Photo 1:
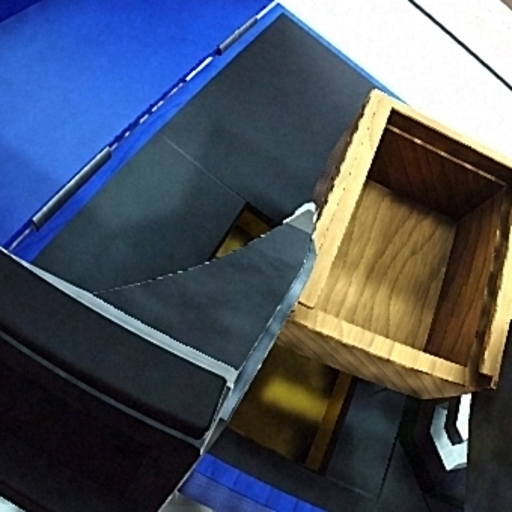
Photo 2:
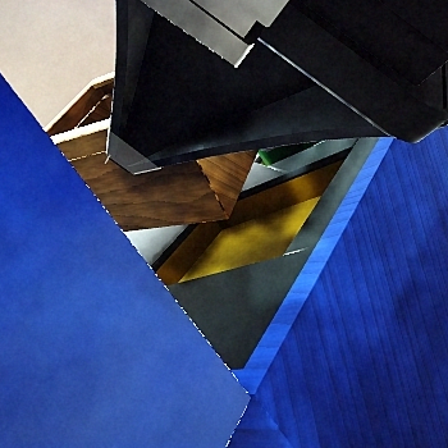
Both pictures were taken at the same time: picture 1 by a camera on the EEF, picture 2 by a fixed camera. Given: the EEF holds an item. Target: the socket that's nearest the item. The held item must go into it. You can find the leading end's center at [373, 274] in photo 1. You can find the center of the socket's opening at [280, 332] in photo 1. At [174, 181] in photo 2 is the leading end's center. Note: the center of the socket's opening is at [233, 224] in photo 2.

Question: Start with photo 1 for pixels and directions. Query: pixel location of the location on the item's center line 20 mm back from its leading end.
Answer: [406, 251]
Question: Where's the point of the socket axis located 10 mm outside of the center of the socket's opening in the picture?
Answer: [300, 321]
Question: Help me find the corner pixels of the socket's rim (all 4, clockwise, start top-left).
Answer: [247, 202], [384, 298], [323, 476], [137, 369]
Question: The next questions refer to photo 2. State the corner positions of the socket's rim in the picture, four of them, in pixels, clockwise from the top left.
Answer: [205, 206], [352, 146], [282, 254], [123, 296]
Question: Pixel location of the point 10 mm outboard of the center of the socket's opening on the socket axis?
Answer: [213, 195]
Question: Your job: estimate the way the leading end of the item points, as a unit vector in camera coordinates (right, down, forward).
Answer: [0.47, 0.77, 0.43]
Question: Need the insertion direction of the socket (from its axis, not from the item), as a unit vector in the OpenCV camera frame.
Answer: [0.58, 0.81, 0.13]
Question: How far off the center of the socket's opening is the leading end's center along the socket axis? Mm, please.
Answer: 16.1 mm
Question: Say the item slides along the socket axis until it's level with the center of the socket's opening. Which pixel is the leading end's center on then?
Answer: [203, 221]
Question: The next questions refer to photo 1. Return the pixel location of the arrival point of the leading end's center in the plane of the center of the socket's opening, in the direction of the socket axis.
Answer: [339, 296]
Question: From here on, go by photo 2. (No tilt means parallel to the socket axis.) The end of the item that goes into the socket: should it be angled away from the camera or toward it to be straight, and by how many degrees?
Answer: Toward the camera, 18°
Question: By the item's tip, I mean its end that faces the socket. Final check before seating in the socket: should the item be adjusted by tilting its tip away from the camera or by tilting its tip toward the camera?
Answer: It should be adjusted by tilting its tip 18° toward the camera.
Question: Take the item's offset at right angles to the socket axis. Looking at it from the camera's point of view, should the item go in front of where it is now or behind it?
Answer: front
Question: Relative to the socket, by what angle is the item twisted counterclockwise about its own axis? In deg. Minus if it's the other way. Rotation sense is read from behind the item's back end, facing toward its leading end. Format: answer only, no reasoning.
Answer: 6
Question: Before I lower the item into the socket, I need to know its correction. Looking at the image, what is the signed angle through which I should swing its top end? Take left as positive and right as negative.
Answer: 5°
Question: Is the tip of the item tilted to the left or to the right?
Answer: The tip is tilted to the left.
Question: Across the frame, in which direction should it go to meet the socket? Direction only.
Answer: right
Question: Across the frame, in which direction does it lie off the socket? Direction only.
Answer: left
